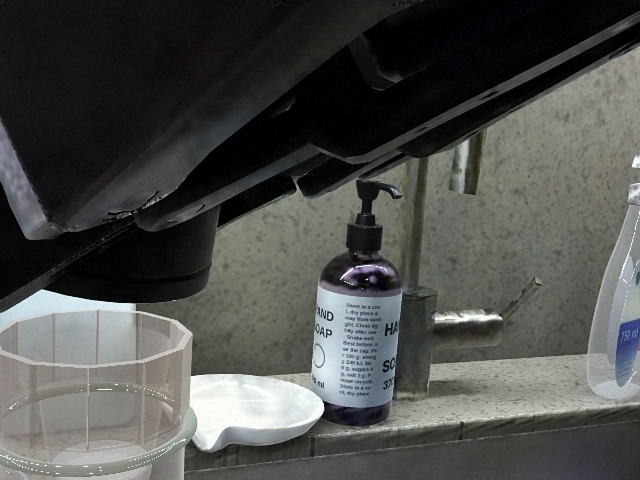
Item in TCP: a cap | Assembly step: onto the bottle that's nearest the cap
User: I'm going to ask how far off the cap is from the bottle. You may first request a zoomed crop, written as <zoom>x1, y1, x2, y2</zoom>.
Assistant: <zoom>0, 160, 320, 480</zoom>
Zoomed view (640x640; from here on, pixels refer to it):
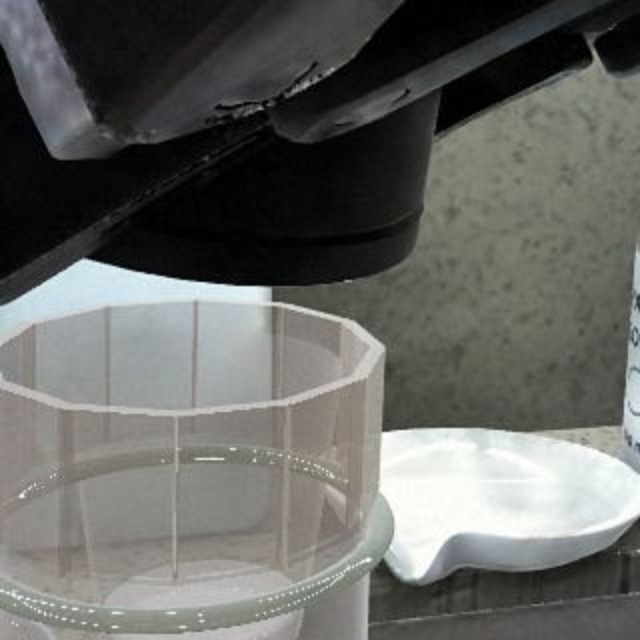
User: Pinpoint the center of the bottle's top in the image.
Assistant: [188, 348]
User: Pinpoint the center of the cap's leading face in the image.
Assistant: [193, 196]
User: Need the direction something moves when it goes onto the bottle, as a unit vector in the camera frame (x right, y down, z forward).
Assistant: [-0.07, 0.98, 0.16]
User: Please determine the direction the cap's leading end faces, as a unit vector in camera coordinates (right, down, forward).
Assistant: [-0.25, 0.94, 0.24]
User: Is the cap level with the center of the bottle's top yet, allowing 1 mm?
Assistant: no
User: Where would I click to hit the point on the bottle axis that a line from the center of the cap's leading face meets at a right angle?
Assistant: [191, 198]
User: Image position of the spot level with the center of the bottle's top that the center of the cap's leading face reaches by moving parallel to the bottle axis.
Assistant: [190, 346]
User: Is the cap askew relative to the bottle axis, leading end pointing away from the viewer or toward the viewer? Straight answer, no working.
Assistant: away
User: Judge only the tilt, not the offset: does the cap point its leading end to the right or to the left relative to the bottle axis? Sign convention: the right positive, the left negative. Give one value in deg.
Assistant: -9
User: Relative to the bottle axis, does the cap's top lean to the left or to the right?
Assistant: right
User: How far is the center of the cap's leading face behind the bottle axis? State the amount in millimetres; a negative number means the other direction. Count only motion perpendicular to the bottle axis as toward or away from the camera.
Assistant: 1
